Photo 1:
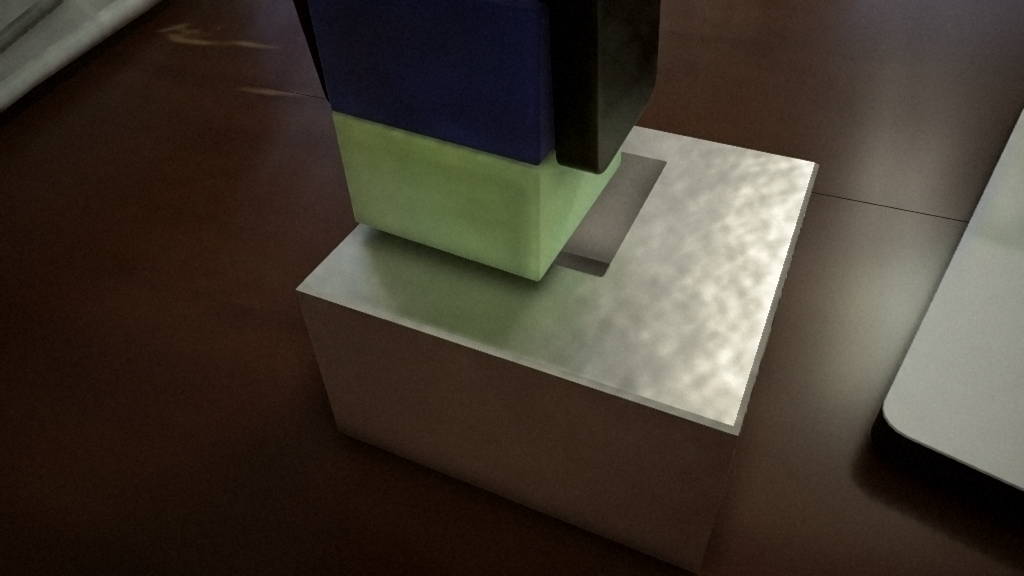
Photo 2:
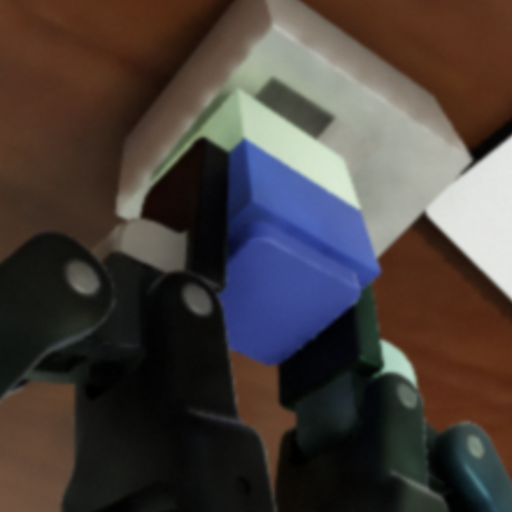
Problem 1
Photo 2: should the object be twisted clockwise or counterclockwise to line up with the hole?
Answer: counterclockwise
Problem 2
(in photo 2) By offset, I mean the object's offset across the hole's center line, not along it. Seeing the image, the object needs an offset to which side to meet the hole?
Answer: The right
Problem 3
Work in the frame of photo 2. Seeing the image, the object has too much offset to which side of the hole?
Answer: The left
